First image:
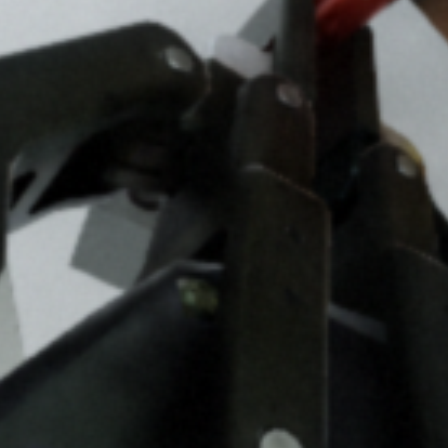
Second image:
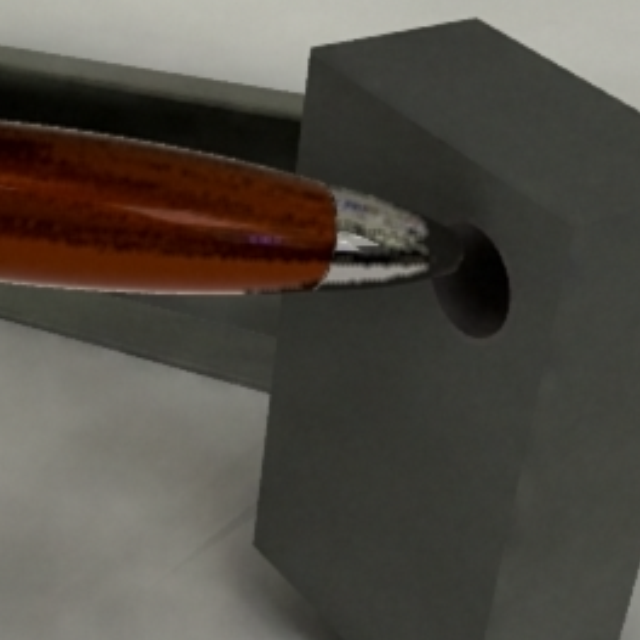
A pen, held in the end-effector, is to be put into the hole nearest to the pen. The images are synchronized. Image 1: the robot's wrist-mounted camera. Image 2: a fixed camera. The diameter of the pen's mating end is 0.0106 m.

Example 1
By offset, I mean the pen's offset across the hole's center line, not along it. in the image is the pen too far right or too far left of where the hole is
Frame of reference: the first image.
too far left

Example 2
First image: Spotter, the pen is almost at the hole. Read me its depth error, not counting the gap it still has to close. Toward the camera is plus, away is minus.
+4 mm

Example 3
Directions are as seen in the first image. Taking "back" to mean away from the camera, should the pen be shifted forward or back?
back

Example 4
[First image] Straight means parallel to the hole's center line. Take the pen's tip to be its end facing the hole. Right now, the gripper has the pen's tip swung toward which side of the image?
Left

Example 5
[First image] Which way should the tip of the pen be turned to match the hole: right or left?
Right

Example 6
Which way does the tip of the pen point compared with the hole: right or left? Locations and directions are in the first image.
Left

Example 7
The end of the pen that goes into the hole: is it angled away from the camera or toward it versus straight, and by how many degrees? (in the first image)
Away from the camera, 14°
